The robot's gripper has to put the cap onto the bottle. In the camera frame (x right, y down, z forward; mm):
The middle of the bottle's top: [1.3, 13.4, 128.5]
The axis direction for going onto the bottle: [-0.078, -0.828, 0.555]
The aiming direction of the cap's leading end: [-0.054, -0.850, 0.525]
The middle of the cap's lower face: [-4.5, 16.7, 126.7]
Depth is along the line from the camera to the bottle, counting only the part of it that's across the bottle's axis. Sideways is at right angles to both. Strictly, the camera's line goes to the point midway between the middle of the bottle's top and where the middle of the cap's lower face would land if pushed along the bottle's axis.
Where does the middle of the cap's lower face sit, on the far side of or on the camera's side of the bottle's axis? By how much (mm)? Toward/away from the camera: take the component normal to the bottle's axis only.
far side, 0.1 mm

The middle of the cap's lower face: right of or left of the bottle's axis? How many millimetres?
left, 6.1 mm

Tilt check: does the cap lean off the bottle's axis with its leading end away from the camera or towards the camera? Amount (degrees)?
towards, 2°

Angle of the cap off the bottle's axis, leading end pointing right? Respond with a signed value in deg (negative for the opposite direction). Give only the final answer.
1
